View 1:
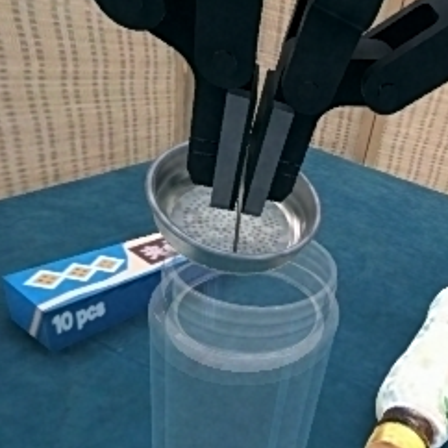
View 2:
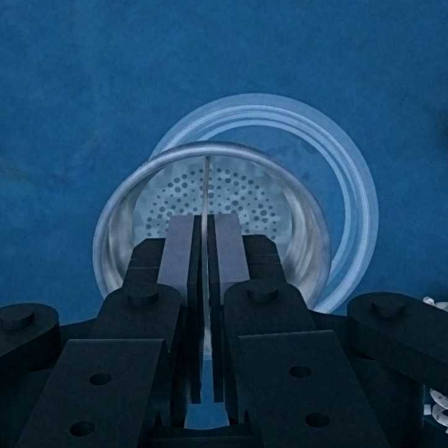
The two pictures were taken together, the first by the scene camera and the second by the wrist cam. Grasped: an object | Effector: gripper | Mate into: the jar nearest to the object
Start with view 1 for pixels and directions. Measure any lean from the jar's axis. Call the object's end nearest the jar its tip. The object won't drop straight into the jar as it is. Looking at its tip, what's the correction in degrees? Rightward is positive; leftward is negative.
+6.8°
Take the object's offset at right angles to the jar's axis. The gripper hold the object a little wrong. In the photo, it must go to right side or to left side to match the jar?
Right side
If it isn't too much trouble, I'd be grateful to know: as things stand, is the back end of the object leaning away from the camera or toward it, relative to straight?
Toward
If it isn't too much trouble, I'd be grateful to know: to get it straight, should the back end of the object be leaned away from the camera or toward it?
Away
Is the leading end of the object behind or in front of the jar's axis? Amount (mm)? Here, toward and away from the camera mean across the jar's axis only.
0.1 mm in front
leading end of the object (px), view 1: [234, 224]
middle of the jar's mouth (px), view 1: [257, 258]
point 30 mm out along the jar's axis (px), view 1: [267, 180]
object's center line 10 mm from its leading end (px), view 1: [239, 204]
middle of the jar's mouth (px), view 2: [251, 222]
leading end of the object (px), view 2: [211, 228]
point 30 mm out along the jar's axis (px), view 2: [244, 238]
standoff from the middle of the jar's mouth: 12.6 mm
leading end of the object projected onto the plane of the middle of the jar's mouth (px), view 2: [217, 222]
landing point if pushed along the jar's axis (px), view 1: [231, 256]
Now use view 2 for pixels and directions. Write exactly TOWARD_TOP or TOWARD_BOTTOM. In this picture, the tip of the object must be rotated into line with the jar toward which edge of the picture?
TOWARD_BOTTOM
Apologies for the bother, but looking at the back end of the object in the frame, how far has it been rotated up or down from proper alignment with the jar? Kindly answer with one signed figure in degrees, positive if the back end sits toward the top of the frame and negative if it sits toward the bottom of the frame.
-19.5°
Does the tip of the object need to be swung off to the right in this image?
Yes.
